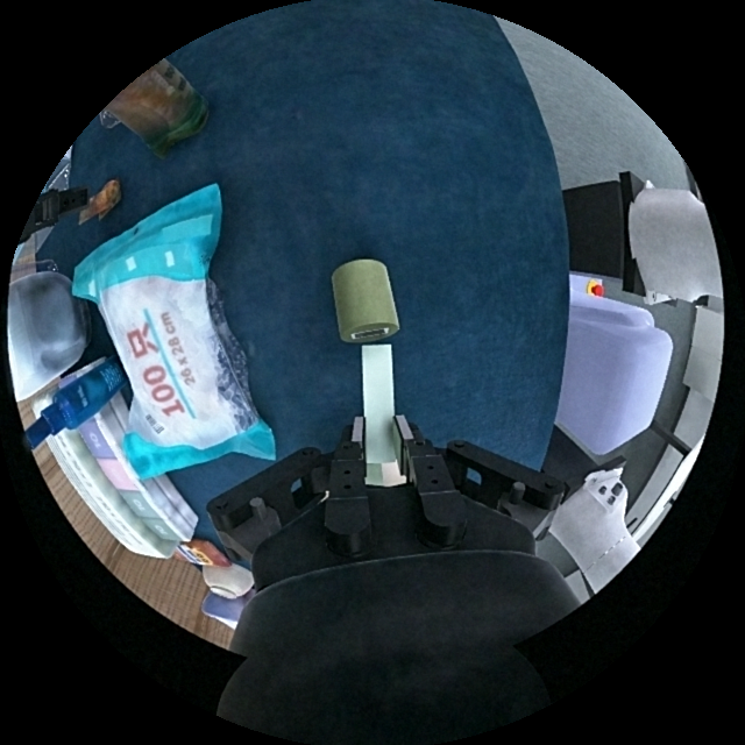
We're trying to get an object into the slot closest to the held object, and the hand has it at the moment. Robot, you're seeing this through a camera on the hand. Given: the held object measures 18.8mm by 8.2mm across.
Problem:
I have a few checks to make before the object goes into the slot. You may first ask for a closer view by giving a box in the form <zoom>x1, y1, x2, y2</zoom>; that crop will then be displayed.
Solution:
<zoom>300, 310, 470, 480</zoom>
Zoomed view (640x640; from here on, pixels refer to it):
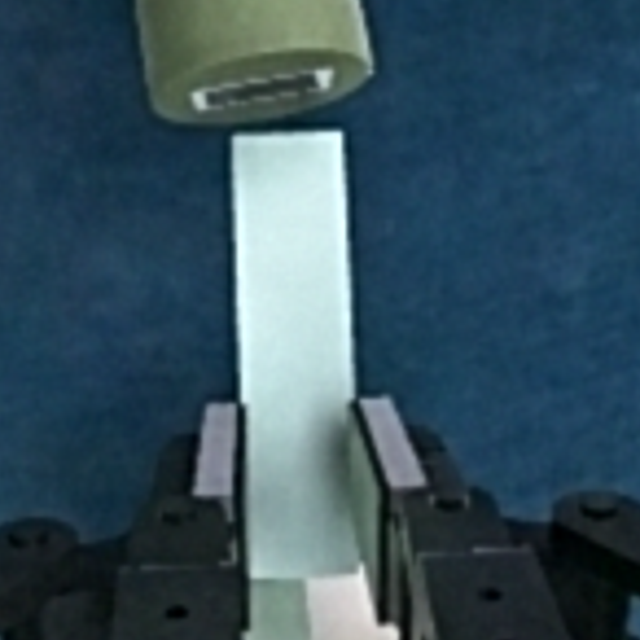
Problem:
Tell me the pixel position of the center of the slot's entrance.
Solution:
(262, 89)
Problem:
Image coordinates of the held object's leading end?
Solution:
(286, 139)
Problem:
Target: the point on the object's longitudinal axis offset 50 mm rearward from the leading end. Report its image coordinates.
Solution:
(297, 425)
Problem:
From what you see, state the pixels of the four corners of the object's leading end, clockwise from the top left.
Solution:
(232, 135), (341, 132), (336, 143), (233, 146)
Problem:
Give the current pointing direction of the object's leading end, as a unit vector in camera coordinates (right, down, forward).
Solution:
[-0.04, -0.99, 0.14]
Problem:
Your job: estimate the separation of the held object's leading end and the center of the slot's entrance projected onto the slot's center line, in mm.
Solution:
8.6 mm
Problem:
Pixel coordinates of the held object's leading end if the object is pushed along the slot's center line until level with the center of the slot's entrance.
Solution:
(277, 93)
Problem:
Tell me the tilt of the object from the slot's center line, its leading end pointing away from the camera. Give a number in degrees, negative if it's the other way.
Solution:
-0.4
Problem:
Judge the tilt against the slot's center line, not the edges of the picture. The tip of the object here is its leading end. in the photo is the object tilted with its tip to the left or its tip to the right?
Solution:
right
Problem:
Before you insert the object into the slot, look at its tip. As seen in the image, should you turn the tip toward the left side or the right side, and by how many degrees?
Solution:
The left side, 7.8 degrees
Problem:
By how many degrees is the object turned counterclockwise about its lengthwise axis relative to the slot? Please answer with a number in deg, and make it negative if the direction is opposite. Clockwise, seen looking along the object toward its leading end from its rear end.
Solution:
-2.4
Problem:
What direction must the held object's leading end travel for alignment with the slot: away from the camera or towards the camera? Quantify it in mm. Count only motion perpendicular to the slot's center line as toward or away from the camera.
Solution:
Unclear from this view: probably between 10.0 mm towards and 2.0 mm away. A closer look or another angle would help.
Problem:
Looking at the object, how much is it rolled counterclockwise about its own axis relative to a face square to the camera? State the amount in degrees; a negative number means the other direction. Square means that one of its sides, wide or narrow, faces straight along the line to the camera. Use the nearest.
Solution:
-3.0
